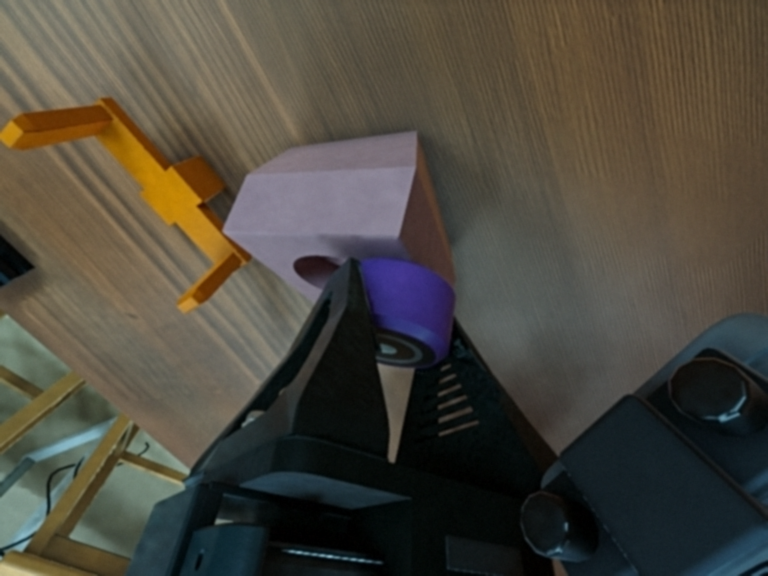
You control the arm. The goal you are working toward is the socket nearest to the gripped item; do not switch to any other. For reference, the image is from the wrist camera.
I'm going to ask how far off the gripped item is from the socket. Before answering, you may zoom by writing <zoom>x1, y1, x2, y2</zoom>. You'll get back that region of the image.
<zoom>170, 60, 630, 520</zoom>
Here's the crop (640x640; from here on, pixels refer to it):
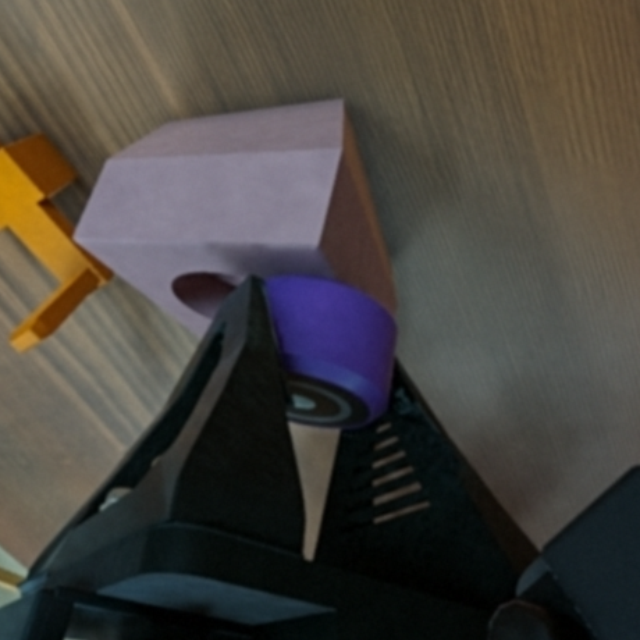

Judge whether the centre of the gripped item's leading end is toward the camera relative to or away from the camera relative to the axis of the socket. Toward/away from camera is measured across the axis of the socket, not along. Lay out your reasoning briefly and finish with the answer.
Leading end at (318, 314), socket at (243, 307)
Gap along the axis ≈ 3.2 mm
Pushed straight in, it lands at (320, 304)
Its miss has a component of 23.0 px toward the camera
Scale that way ≈ 1.18 px/mm
Offset = 23.0 / 1.18 = 19.5 mm
Answer: toward

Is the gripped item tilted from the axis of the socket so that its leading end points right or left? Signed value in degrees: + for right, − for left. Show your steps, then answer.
Leading end at (318, 314)
20 mm back along its center line: (304, 377)
If it were straight, that would be at (303, 380)
The difference has a component of 0.5 px left
At about 3.66 px/mm, that's 0.5 / 3.66 = 0.1 mm
Its back end leans asin(0.1 / 20) = 0° that way
Answer: 0

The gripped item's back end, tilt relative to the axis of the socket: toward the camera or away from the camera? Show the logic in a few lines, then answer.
If it were straight, the gripped item would be seen about 69° from end-on
It's seen about 61° from end-on
Its back end leans 69 - 61 = 8° toward the camera, so its leading end points away from the camera
Answer: toward
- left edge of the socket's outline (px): (171, 288)
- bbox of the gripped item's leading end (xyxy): [246, 270, 393, 349]
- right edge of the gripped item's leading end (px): (389, 333)
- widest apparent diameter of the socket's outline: 150 px
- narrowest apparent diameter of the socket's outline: 51 px
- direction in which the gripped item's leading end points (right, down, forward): [0.21, -0.86, 0.47]
